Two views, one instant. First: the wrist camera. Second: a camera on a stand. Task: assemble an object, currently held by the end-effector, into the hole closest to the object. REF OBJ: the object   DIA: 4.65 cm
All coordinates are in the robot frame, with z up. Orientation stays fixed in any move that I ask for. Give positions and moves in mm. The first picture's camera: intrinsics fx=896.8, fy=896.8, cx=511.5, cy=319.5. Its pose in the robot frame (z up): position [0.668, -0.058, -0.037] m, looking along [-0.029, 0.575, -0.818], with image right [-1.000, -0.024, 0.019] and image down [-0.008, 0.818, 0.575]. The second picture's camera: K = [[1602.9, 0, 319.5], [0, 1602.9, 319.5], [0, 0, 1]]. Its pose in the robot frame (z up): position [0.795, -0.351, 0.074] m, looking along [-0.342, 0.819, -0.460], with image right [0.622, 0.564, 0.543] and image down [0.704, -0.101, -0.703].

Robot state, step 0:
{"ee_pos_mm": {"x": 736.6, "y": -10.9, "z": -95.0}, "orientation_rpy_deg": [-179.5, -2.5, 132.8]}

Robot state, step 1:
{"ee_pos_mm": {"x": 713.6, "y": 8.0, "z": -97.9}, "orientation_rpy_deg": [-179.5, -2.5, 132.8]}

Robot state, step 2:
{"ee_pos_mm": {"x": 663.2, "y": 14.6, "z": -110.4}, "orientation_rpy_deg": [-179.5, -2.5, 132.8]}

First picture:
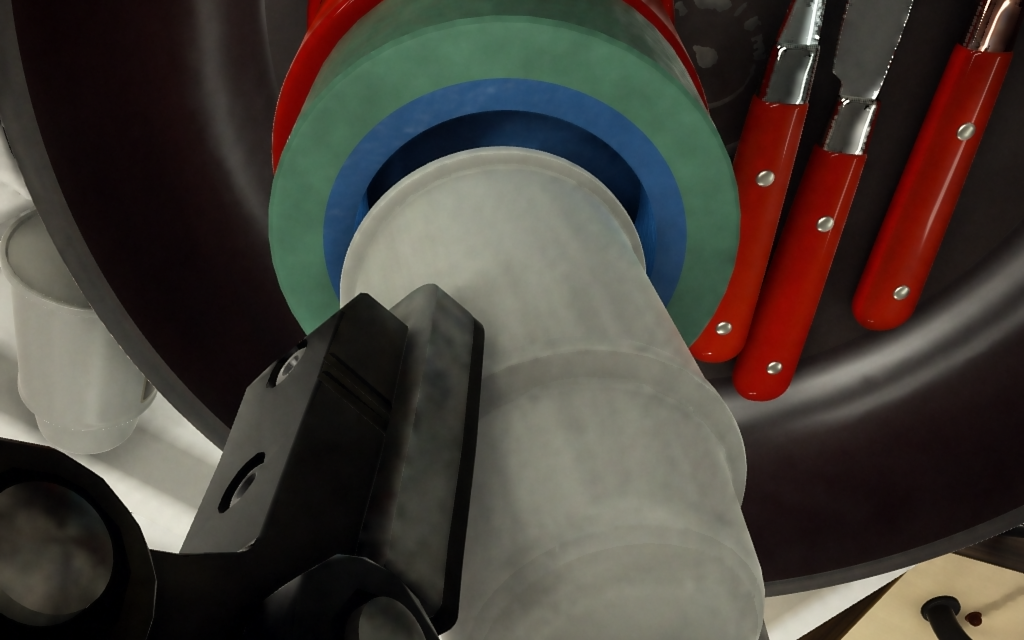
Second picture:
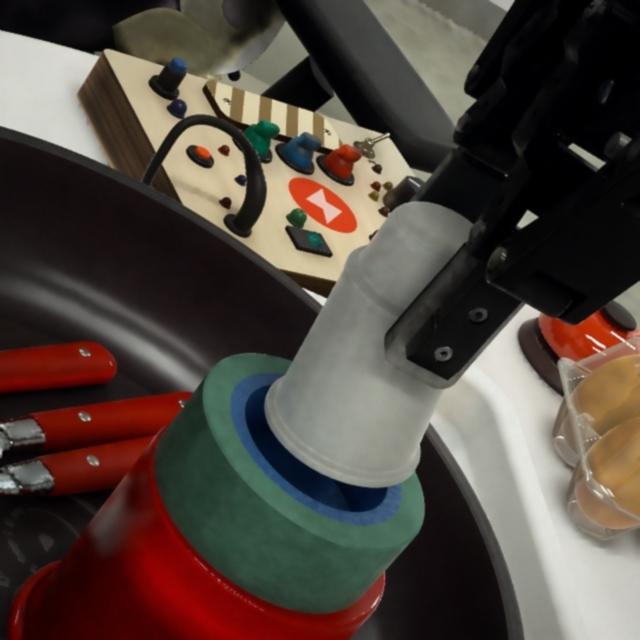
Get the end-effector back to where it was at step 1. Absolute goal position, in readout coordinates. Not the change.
{"x": 713.6, "y": 8.0, "z": -97.9}

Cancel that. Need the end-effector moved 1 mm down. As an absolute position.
{"x": 663.2, "y": 14.6, "z": -111.4}

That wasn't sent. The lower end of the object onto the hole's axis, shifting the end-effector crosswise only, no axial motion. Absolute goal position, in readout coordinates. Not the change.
{"x": 661.5, "y": 12.2, "z": -110.4}
